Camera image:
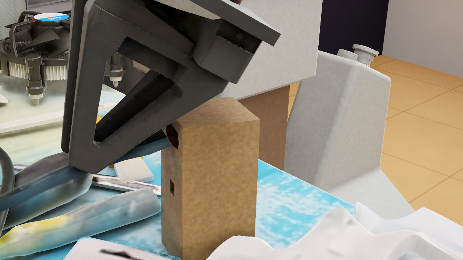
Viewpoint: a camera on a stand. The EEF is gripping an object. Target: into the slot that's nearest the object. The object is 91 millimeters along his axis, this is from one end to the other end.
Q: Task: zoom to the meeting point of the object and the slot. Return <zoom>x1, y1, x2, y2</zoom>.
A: <zoom>60, 60, 230, 230</zoom>
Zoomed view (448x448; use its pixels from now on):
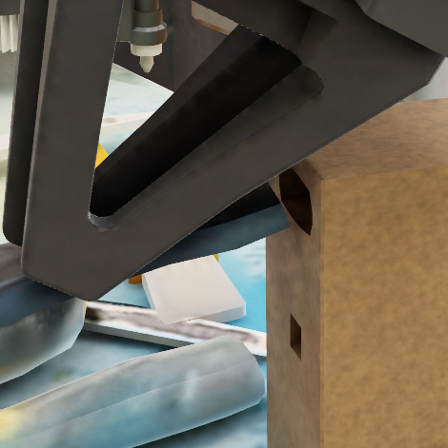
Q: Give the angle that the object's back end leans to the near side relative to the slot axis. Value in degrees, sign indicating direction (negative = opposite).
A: -13
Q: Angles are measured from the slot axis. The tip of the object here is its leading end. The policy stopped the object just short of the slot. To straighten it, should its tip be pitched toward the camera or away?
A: Its tip should be pitched away from the camera.
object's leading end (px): (277, 200)
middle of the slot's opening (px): (295, 196)
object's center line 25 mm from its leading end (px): (149, 253)
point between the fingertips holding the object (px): (46, 269)
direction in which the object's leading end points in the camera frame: [0.91, -0.39, 0.13]
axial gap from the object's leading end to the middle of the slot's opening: 3.5 mm
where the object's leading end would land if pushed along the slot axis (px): (296, 198)
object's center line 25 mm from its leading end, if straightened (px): (141, 215)
